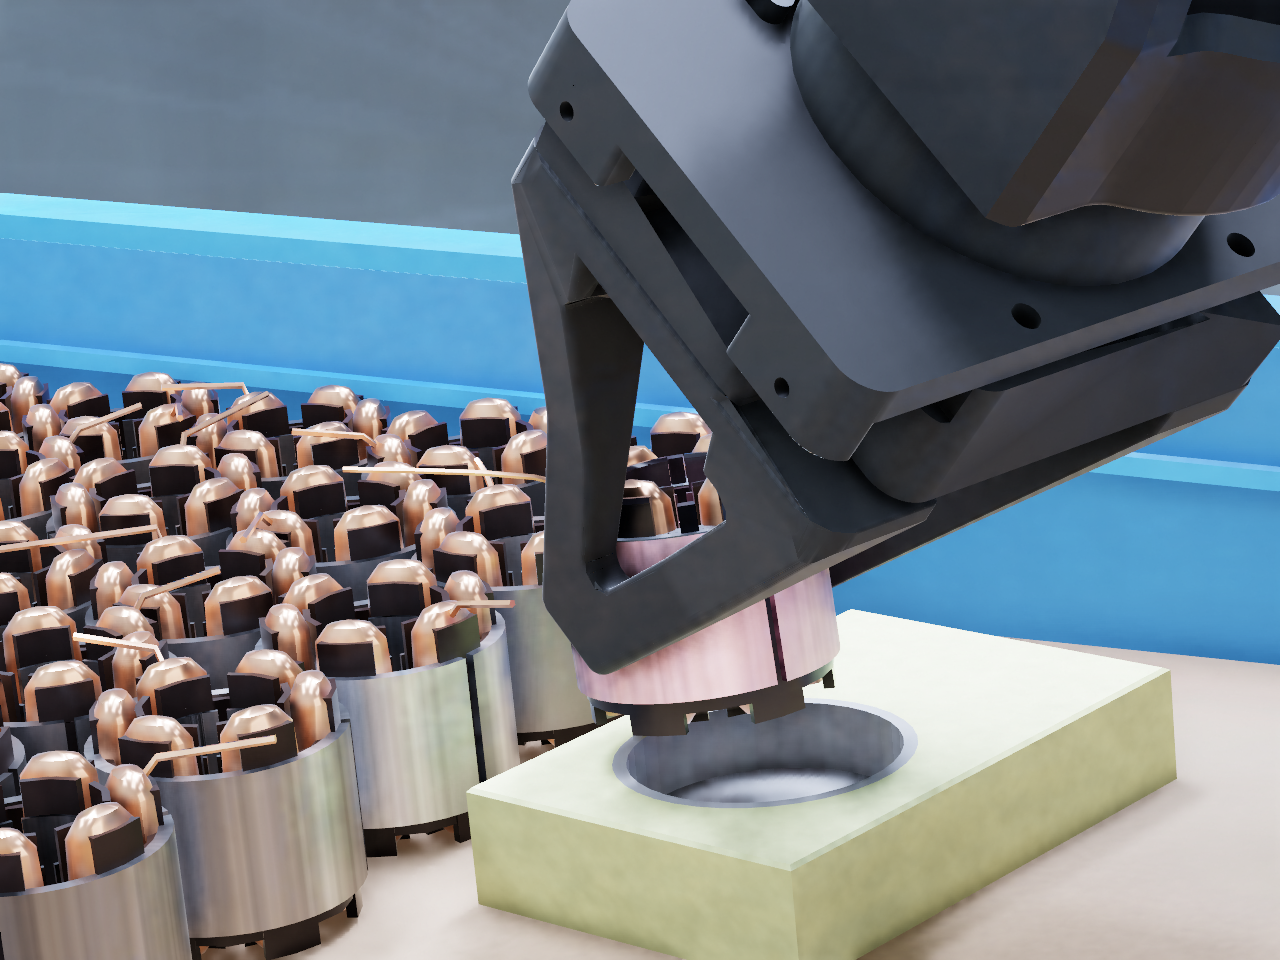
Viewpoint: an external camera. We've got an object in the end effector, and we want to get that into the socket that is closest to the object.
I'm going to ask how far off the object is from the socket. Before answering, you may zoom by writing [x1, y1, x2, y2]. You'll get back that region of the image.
[390, 180, 1060, 850]
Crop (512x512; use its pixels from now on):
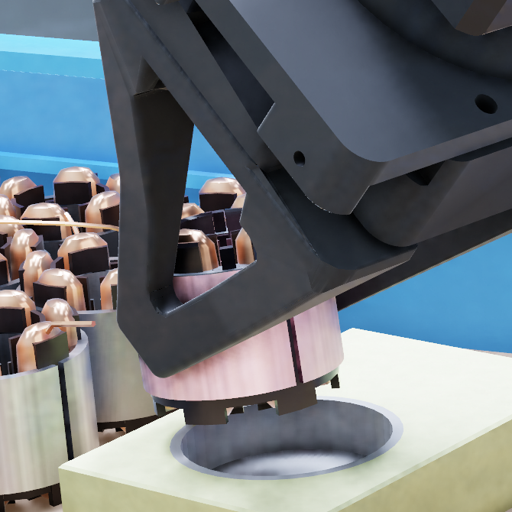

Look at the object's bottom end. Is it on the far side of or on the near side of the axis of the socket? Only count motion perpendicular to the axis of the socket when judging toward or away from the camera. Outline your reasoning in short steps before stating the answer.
Leading end at (247, 396), socket at (286, 436)
Gap along the axis ≈ 7.2 mm
Pushed straight in, it lands at (251, 433)
Its miss has a component of 6.1 px to the far side
Scale that way ≈ 1.89 px/mm
Offset = 6.1 / 1.89 = 3.2 mm
Final answer: Far side

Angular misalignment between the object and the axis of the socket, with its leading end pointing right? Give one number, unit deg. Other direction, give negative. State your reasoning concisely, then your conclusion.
Leading end at (247, 396)
30 mm back along its center line: (223, 239)
If it were straight, that would be at (233, 241)
The difference has a component of 10.0 px left
At about 5.49 px/mm, that's 10.0 / 5.49 = 1.8 mm
Its rear end leans asin(1.8 / 30) = 3° that way, so its leading end points right
Final answer: 3

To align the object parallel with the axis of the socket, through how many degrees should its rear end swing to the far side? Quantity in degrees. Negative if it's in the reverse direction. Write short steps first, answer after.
Leading end at (247, 396)
30 mm back along its center line: (223, 239)
If it were straight, that would be at (233, 241)
The difference has a component of 4.2 px to the far side
At about 1.6 px/mm, that's 4.2 / 1.6 = 2.6 mm
Its rear end leans asin(2.6 / 30) = 5° that way, so its leading end points to the near side
Final answer: -5

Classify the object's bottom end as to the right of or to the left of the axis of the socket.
Left

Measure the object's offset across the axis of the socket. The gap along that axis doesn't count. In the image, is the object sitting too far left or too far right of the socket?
Left

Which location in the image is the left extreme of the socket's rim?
(180, 445)

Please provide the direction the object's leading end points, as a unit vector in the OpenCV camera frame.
[0.15, 0.97, 0.20]

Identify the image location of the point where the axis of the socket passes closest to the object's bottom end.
(283, 399)

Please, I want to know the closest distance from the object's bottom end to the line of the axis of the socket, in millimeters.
7.2

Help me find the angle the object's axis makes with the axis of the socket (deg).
6
